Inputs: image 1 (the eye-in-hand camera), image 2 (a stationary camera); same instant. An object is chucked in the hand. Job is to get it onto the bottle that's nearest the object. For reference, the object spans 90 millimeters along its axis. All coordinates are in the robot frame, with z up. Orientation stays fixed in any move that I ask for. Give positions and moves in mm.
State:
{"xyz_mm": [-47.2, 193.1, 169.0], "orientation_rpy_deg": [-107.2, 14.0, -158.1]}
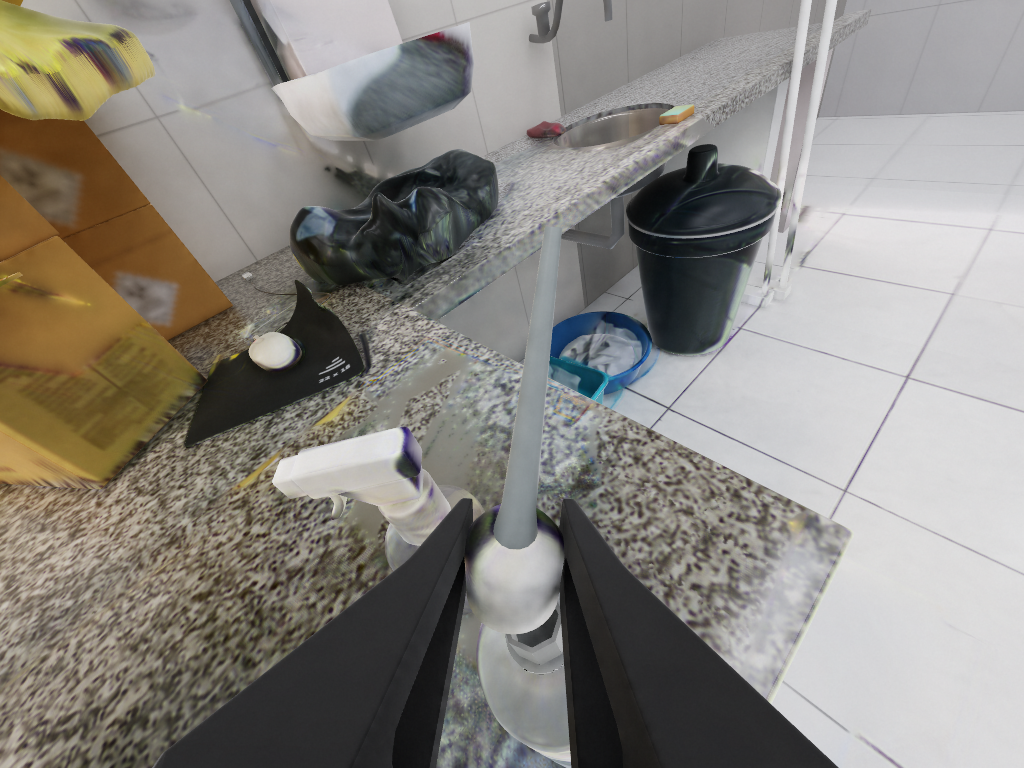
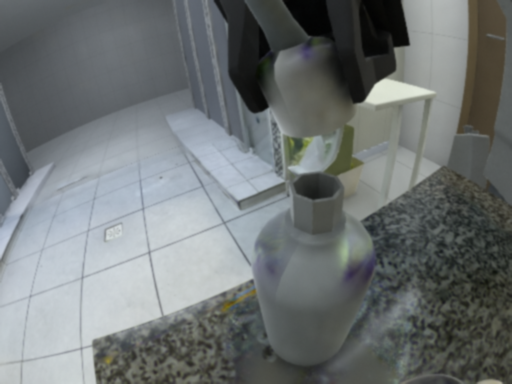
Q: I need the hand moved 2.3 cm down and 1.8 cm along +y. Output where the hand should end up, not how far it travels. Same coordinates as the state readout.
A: [-47.2, 211.1, 146.0]
